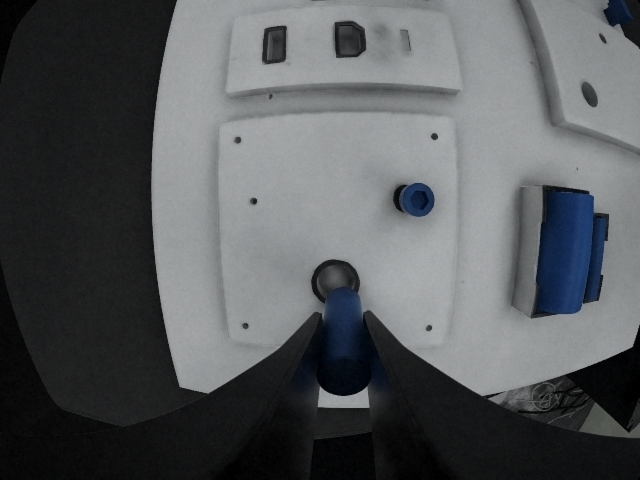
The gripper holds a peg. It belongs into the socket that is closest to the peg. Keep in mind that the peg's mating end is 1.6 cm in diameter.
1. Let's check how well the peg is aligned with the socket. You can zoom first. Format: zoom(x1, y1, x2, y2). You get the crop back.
zoom(260, 230, 450, 420)
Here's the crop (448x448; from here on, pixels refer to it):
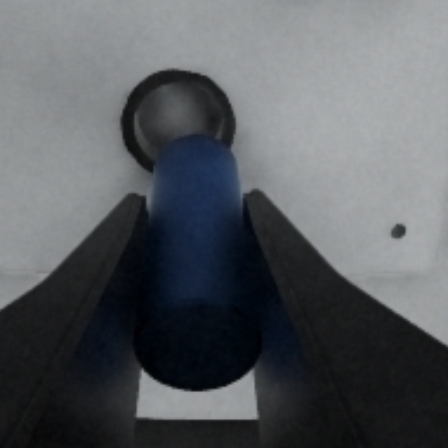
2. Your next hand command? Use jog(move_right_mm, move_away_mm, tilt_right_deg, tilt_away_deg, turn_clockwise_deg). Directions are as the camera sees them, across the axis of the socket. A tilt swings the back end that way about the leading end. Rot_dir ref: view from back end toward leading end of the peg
jog(-3.8, -8.0, 0, -6, 0)
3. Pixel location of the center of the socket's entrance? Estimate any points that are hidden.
(178, 126)
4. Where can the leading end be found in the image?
(196, 171)
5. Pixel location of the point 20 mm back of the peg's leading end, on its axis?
(195, 226)
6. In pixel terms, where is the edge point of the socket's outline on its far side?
(176, 168)
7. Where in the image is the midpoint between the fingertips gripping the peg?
(189, 209)
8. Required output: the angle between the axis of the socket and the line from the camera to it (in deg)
16
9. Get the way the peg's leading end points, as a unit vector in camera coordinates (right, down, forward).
[0.08, -0.23, 0.97]
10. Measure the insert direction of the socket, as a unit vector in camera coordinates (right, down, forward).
[0.09, -0.12, 0.99]
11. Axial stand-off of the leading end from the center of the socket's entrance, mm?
2.8 mm
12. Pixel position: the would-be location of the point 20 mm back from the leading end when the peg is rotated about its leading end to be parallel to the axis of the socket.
(195, 214)
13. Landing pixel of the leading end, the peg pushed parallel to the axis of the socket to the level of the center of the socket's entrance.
(196, 166)
